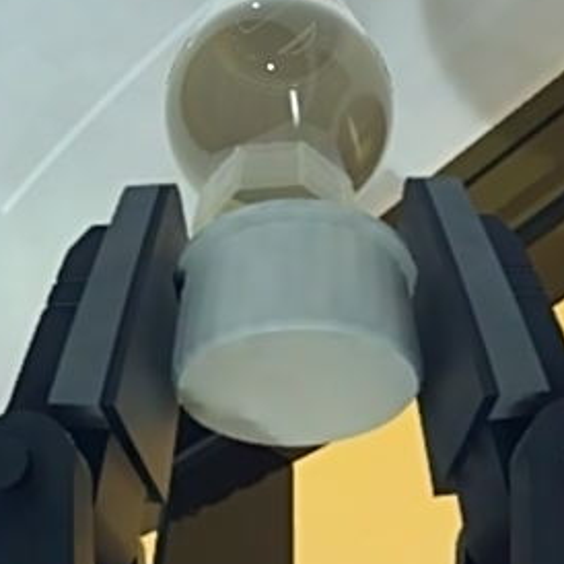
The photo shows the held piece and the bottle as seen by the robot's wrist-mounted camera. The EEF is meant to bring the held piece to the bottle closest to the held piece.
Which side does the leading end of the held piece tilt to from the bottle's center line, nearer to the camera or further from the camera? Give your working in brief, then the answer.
If it were straight, the held piece would be seen about 39° from end-on
It's seen about 50° from end-on
Its back end leans 50 - 39 = 11° further from the camera, so its leading end points nearer to the camera
Answer: nearer
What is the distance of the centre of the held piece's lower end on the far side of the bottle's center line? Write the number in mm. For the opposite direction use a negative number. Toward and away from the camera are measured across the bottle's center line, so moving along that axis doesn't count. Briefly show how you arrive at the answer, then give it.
Leading end at x=295, y=292, bottle at x=277, y=251
Gap along the axis ≈ 9.9 mm
Pushed straight on, it lands at x=293, y=250
Its miss has a component of 1.0 px nearer to the camera
Scale that way ≈ 5.49 px/mm
Offset = 1.0 / 5.49 = 0.2 mm
Answer: -0.2
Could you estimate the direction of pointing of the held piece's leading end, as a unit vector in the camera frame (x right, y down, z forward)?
[0.00, -0.78, 0.63]
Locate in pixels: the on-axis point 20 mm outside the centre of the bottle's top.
x=275, y=346
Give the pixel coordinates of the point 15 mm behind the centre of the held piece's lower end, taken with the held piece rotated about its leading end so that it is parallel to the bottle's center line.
x=297, y=375
